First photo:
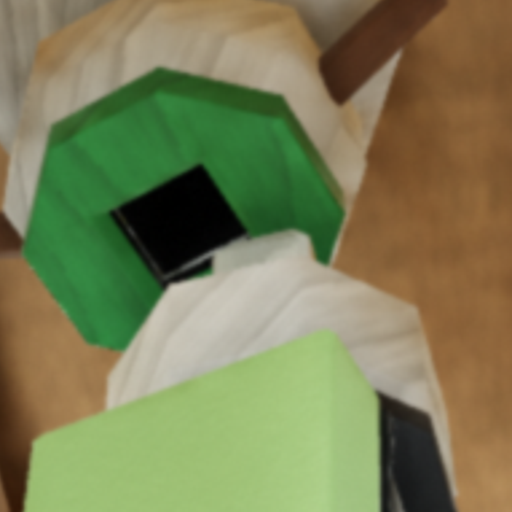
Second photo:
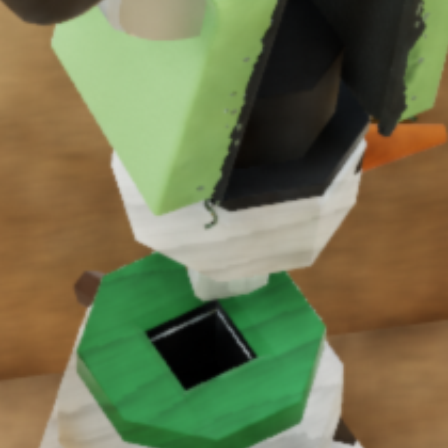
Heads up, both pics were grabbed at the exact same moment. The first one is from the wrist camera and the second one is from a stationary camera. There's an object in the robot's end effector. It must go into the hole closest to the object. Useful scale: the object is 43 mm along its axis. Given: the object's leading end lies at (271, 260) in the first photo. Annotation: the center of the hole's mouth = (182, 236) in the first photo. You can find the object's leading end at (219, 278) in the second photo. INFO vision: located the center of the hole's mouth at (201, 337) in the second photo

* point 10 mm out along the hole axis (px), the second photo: (201, 282)
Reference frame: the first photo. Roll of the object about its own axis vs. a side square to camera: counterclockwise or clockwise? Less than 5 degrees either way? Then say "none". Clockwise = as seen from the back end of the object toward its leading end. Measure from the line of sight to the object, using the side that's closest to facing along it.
counterclockwise
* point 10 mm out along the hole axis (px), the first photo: (181, 302)
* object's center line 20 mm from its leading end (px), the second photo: (236, 166)
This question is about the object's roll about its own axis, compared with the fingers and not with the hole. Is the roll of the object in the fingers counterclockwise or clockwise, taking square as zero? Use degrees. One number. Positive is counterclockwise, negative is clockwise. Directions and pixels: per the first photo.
-14
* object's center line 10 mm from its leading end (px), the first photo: (274, 335)
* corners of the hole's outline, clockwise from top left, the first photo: (96, 217), (204, 160), (267, 255), (161, 308)
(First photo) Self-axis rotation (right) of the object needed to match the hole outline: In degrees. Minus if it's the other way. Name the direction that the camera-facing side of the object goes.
-14
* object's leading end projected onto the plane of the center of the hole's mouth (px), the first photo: (271, 256)
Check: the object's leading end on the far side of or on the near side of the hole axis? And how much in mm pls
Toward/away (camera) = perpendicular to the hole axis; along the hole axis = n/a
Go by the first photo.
far side, 2 mm
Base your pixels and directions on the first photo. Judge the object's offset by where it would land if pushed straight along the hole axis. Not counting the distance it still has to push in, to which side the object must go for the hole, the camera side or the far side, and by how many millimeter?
To the camera side, 2 mm.
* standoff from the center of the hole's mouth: 1 mm
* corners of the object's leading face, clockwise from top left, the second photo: (181, 258), (240, 248), (257, 297), (197, 308)
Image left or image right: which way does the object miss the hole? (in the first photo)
Image right
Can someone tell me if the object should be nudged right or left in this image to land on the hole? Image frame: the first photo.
It should be nudged left.
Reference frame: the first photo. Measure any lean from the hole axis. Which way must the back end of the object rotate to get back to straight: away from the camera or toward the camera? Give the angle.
Toward the camera, 4°
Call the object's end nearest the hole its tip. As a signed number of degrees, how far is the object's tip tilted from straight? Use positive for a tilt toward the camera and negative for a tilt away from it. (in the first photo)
+4°
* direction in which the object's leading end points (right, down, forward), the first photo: [0.04, -0.62, 0.79]
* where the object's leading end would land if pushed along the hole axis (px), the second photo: (219, 282)
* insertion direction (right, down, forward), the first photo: [0.04, -0.55, 0.83]
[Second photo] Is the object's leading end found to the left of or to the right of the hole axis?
right
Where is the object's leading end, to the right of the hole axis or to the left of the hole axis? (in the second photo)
right
